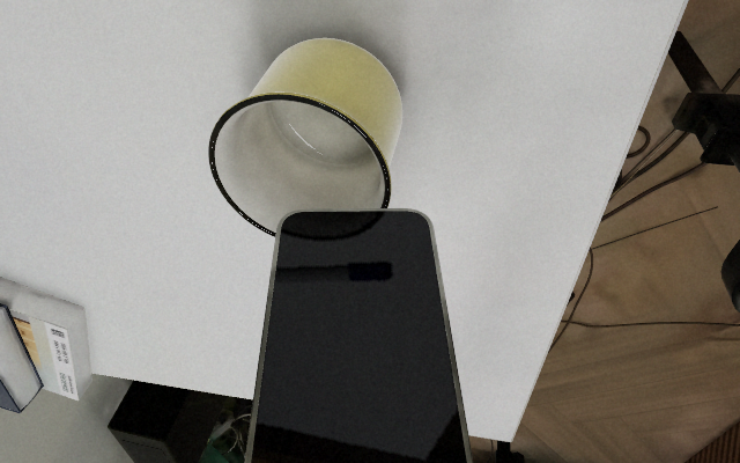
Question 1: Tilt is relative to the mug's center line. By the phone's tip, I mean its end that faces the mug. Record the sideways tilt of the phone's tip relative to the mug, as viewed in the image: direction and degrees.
Left, 13°

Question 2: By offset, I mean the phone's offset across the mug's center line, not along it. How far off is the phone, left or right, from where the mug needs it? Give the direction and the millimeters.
33.0 mm right

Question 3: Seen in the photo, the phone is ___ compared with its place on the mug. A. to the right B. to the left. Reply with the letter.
A

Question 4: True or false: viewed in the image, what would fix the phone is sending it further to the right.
False
